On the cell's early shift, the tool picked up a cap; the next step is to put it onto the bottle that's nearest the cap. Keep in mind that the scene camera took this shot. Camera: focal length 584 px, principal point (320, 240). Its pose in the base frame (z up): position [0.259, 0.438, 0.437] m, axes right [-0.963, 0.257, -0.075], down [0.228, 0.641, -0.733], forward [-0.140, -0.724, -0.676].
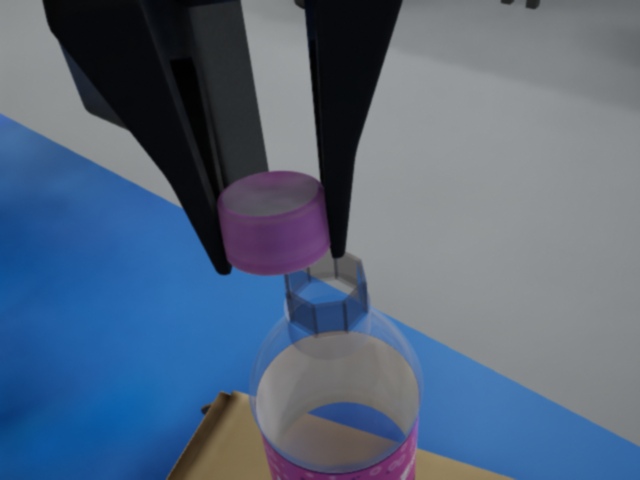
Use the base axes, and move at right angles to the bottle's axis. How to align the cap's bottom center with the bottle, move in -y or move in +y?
+y
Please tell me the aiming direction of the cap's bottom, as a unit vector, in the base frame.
[0.03, 0.19, -0.98]
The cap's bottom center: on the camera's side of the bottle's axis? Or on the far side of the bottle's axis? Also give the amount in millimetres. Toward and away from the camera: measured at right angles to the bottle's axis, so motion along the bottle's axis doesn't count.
6.0 mm to the far side
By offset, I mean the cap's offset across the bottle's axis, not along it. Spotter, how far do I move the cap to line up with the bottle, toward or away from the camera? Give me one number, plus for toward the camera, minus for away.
+6.0 mm
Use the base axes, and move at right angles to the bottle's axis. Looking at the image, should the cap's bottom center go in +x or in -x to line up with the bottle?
-x
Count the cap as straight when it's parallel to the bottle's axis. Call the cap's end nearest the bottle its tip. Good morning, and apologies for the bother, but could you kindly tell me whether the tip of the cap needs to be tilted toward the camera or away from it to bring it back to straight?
Away
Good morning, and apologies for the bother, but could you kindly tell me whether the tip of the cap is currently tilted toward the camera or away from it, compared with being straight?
Toward
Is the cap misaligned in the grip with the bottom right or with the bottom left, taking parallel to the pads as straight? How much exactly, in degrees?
2° left
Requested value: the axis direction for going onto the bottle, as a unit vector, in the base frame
[0.00, 0.00, -1.00]
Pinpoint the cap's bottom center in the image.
(278, 245)
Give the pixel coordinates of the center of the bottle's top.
(324, 275)
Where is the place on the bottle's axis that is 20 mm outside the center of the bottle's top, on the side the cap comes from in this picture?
(318, 223)
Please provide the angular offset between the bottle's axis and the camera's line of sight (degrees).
44
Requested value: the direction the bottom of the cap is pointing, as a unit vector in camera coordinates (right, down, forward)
[0.09, 0.85, 0.52]
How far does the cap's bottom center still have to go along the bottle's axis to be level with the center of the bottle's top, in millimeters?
8.6 mm
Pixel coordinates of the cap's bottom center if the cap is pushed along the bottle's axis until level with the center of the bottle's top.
(281, 266)
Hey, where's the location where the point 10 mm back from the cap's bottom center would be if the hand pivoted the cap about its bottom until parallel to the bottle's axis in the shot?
(273, 218)
